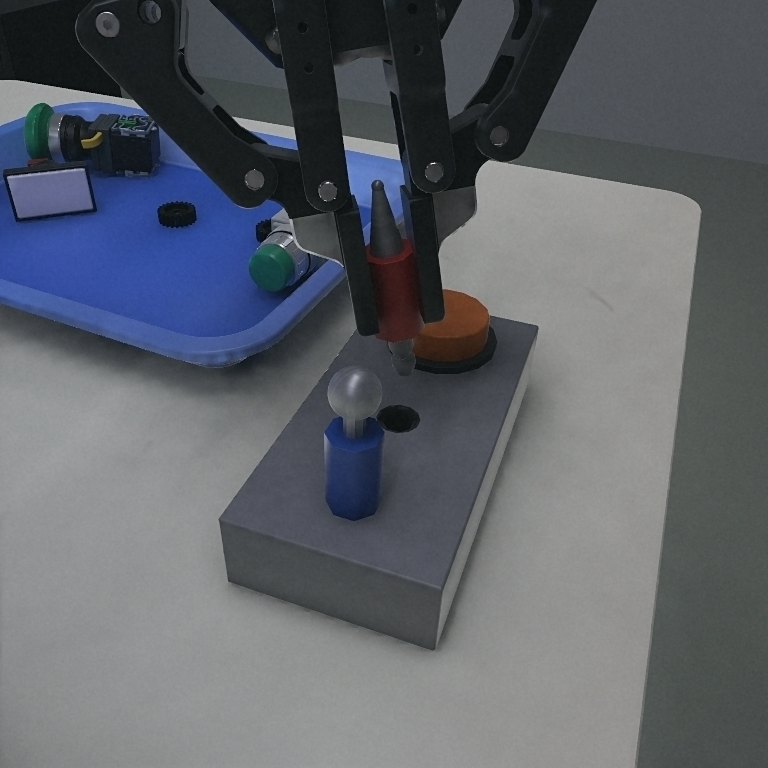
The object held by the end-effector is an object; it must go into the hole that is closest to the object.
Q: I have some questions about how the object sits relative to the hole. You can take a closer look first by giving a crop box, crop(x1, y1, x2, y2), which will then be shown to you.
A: crop(310, 310, 470, 470)
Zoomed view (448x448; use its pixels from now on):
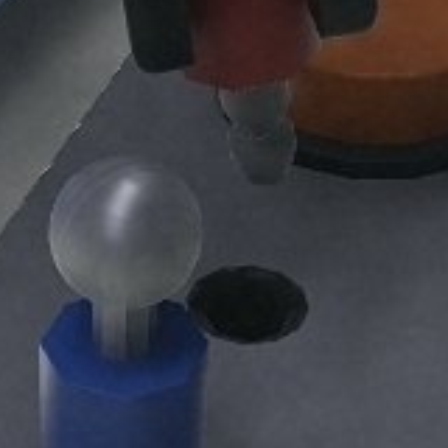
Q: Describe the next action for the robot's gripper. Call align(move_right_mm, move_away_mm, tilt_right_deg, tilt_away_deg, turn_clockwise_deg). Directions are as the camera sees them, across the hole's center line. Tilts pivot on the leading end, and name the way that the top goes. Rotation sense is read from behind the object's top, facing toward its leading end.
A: align(-1.4, -1.1, 10, 1, 0)
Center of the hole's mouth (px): (247, 304)
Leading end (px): (266, 175)
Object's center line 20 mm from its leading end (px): (246, 35)
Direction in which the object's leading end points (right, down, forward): [0.14, 0.78, 0.61]
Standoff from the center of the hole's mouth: 19.3 mm
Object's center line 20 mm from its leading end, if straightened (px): (275, 33)
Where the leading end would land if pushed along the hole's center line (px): (259, 298)
